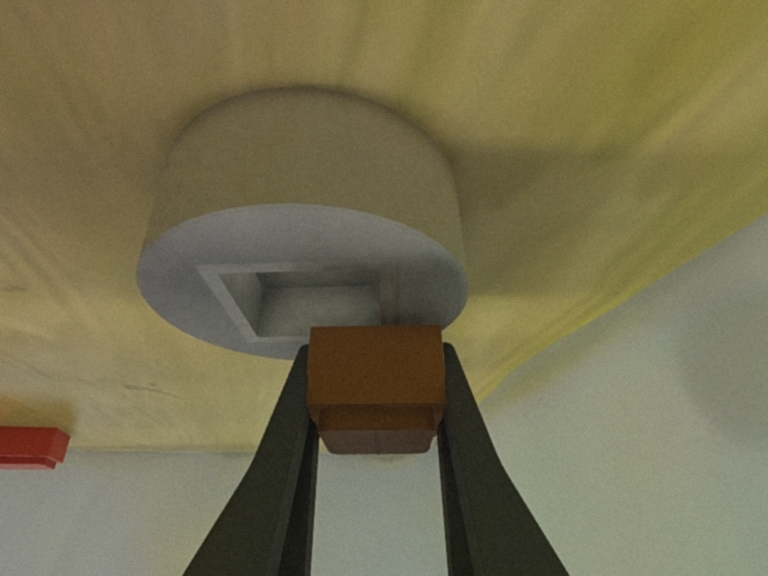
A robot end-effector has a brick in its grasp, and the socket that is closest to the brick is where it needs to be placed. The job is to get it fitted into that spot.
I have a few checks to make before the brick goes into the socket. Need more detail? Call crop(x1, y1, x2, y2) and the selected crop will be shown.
crop(180, 90, 600, 510)
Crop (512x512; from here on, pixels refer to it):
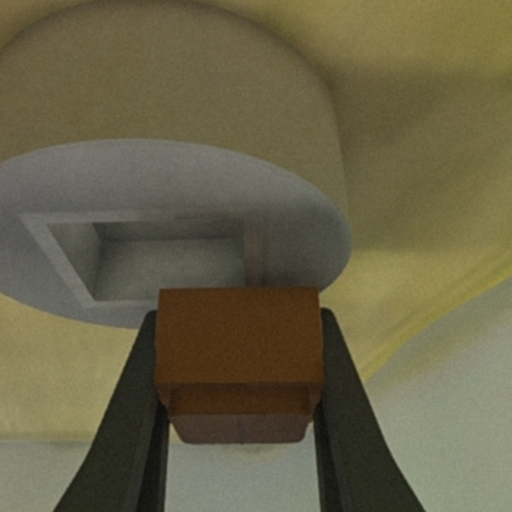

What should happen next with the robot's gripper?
Shift the brick 16.9 mm left and 20.9 mm toward the camera. Then push it straight in.
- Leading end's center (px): (240, 319)
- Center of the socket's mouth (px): (158, 265)
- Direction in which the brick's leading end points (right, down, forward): [-0.01, -0.86, 0.52]
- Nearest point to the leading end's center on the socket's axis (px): (158, 278)
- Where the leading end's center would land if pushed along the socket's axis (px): (240, 307)
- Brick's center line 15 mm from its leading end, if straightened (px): (242, 386)
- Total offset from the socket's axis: 26.9 mm
